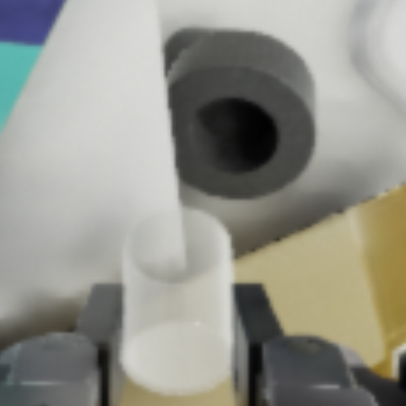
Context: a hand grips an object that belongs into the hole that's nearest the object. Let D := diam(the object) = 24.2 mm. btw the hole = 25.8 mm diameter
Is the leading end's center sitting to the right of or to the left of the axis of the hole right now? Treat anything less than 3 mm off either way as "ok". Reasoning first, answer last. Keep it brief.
Leading end at [177, 248], hole at [233, 137]
Gap along the axis ≈ 52.8 mm
Pushed straight in, it lands at [207, 122]
Its miss has a component of 27.8 px to the left
Scale that way ≈ 3.51 px/mm
Offset = 27.8 / 3.51 = 7.9 mm
So: Left

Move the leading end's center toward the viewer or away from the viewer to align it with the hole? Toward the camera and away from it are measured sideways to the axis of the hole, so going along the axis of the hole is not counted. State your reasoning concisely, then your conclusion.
Leading end at [177, 248], hole at [233, 137]
Gap along the axis ≈ 52.8 mm
Pushed straight in, it lands at [207, 122]
Its miss has a component of 9.7 px toward the viewer
Scale that way ≈ 2.93 px/mm
Offset = 9.7 / 2.93 = 3.3 mm
So: Away

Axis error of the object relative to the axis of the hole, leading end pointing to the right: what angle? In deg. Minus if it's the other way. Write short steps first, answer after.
Leading end at [177, 248]
30 mm back along its center line: [178, 353]
If it were straight, that would be at [153, 353]
The difference has a component of 25.1 px to the right
At about 5.16 px/mm, that's 25.1 / 5.16 = 4.9 mm
Its tail end leans asin(4.9 / 30) = 9° that way, so its leading end points to the left
So: -9

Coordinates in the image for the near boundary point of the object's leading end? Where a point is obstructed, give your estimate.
[185, 207]

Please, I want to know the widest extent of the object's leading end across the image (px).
107 px

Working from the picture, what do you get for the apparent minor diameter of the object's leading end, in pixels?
79 px

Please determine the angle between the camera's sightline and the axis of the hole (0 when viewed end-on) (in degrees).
34 degrees
